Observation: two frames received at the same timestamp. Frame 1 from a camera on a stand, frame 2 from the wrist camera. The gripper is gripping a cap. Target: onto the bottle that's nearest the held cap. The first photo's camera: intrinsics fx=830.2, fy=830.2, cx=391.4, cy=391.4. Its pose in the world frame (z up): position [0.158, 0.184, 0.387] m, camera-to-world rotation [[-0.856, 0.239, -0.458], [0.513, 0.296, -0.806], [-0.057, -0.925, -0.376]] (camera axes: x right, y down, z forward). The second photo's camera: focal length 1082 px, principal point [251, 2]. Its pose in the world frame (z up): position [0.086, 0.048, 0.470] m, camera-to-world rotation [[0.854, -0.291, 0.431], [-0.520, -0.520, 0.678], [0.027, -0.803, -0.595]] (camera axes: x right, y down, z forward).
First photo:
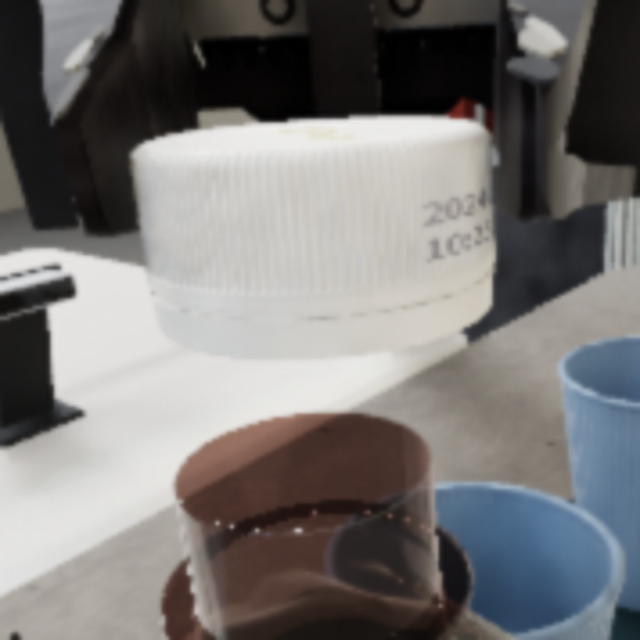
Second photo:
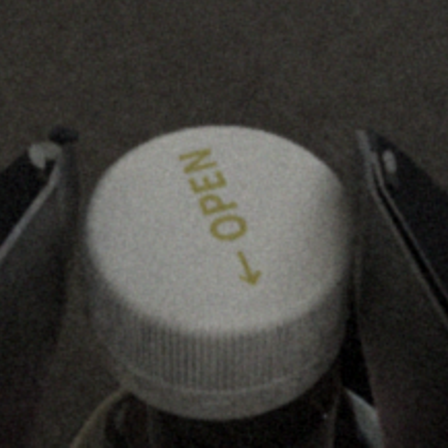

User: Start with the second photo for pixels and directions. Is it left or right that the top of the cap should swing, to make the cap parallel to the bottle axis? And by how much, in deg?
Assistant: Right, 0.3°
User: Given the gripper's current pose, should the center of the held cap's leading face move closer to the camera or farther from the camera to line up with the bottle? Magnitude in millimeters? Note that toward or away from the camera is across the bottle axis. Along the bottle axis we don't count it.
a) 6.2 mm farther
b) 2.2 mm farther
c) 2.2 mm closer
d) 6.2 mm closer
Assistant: b
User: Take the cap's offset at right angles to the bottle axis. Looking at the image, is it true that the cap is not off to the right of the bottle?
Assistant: Yes
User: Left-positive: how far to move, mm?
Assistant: -3.2 mm
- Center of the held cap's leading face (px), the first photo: [326, 305]
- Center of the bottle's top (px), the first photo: [303, 462]
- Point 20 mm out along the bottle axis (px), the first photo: [281, 254]
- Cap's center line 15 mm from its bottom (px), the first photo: [312, 133]
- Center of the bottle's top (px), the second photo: [243, 364]
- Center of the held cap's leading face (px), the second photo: [218, 304]
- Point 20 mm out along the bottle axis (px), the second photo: [247, 259]
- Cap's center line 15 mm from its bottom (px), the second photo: [218, 216]
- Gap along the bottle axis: 14.6 mm
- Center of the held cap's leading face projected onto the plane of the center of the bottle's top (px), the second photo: [217, 379]
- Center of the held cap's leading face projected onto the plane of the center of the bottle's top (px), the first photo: [339, 450]
